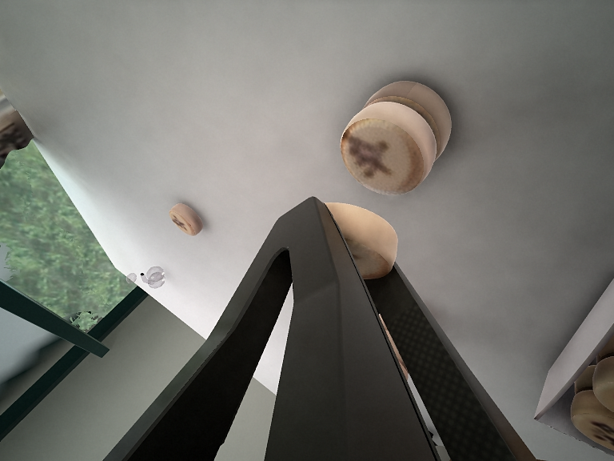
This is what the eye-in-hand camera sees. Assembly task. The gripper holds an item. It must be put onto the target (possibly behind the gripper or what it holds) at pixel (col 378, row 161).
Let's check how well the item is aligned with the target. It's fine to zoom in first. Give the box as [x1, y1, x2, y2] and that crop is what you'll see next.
[270, 70, 520, 320]
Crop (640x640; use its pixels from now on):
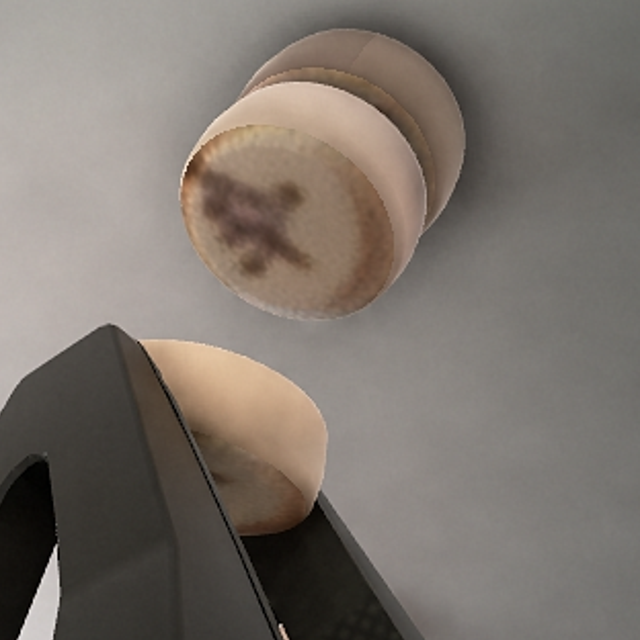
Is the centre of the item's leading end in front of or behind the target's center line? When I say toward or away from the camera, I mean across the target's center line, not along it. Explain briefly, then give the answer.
Leading end at (203, 403), target at (278, 233)
Gap along the axis ≈ 18.9 mm
Pushed straight on, it lands at (281, 294)
Its miss has a component of 48.0 px away from the viewer
Scale that way ≈ 6.51 px/mm
Offset = 48.0 / 6.51 = 7.4 mm
Answer: behind
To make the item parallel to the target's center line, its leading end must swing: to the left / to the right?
right
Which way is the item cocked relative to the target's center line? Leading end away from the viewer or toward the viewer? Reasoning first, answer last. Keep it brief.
If it were straight, the item would be seen about 55° from end-on
It's seen about 62° from end-on
Its rear end leans 62 - 55 = 7° away from the viewer, so its leading end points toward the viewer
Answer: toward
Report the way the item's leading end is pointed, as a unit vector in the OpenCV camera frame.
[0.30, -0.86, 0.42]
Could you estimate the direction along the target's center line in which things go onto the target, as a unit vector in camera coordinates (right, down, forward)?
[0.54, -0.67, 0.51]
